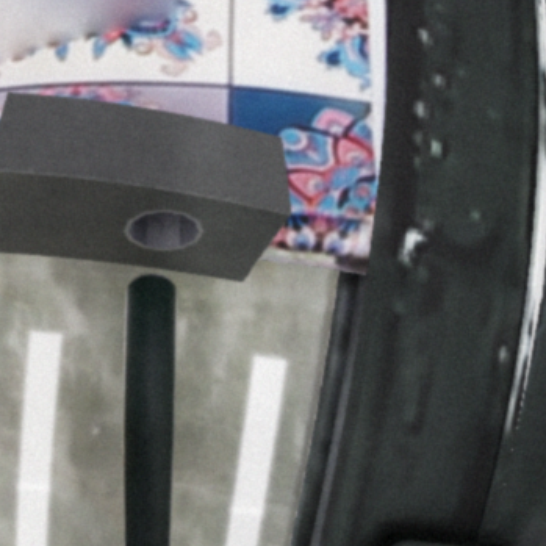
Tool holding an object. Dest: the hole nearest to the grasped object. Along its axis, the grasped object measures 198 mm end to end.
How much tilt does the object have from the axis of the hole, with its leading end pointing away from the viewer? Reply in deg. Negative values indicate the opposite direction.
0
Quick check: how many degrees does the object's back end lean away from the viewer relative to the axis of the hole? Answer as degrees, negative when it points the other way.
0
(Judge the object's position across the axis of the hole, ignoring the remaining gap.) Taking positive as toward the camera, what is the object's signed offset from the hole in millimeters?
-10.7 mm
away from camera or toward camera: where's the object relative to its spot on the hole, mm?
away from camera, 10.7 mm
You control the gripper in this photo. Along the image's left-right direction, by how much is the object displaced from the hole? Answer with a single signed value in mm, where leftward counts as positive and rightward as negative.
+2.7 mm
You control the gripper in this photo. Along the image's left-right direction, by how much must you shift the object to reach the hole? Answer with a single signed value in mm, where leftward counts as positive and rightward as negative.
-2.7 mm
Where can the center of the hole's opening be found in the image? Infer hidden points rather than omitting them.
(163, 231)
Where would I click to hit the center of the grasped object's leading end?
(151, 279)
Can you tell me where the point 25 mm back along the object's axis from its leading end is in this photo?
(149, 363)
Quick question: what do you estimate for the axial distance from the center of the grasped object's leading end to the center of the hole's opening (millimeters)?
8.5
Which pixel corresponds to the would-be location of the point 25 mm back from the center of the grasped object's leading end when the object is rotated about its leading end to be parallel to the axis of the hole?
(149, 363)
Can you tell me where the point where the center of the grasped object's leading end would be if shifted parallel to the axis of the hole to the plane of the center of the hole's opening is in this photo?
(152, 254)
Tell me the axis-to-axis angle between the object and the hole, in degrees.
0
